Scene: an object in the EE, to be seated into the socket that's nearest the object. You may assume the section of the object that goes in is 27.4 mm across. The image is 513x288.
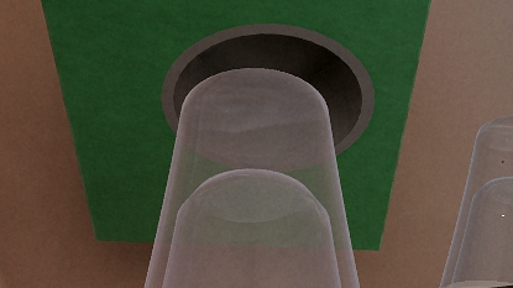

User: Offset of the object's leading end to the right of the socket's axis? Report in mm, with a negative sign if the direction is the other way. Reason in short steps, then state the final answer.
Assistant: Leading end at (254, 113), socket at (266, 104)
Gap along the axis ≈ 2.2 mm
Pushed straight in, it lands at (254, 104)
Its miss has a component of 12.0 px to the left
Scale that way ≈ 5.95 px/mm
Offset = 12.0 / 5.95 = 2.0 mm
Answer: -2.0

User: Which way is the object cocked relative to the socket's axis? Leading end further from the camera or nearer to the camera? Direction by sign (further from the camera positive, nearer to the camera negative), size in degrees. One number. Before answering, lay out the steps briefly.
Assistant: If it were straight, the object would be seen about 47° from end-on
It's seen about 51° from end-on
Its back end leans 51 - 47 = 4° further from the camera, so its leading end points nearer to the camera
Answer: -4
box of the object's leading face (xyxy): [181, 63, 328, 157]
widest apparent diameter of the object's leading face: 147 px
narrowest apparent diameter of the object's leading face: 93 px
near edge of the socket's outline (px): (268, 33)
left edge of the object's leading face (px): (181, 112)
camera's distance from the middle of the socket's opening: 13.2 cm
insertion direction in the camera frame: [0.07, -0.68, 0.73]
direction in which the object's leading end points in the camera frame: [0.06, -0.73, 0.68]
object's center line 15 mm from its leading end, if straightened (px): (252, 185)
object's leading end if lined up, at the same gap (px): (266, 114)
